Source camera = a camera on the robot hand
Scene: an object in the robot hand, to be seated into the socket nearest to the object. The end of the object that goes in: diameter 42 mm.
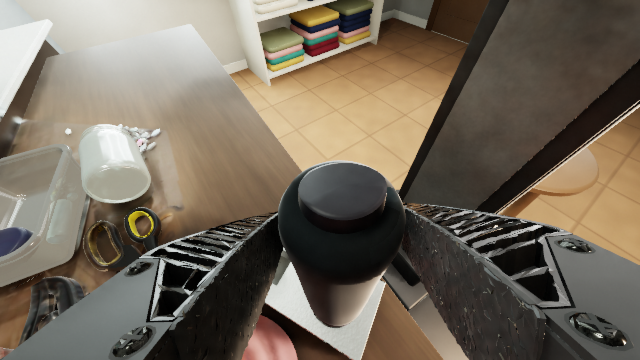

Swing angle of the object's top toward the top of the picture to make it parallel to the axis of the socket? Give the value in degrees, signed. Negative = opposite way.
-7
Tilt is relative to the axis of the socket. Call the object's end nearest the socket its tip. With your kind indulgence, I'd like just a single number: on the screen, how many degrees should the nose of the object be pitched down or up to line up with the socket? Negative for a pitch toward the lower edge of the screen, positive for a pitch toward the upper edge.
+7°
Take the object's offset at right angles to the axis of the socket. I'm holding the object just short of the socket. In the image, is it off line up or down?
down
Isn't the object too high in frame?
No
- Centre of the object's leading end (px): (335, 299)
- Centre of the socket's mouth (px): (334, 298)
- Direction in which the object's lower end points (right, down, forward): [0.04, 0.69, 0.73]
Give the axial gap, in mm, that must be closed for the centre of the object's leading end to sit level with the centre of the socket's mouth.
Hard to tell from nearly end-on: probably 16 to 39 mm. A look from the side would settle it.
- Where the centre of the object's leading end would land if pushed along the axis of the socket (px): (335, 303)
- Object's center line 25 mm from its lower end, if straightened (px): (336, 293)
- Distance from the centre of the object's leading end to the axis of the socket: 4.0 mm
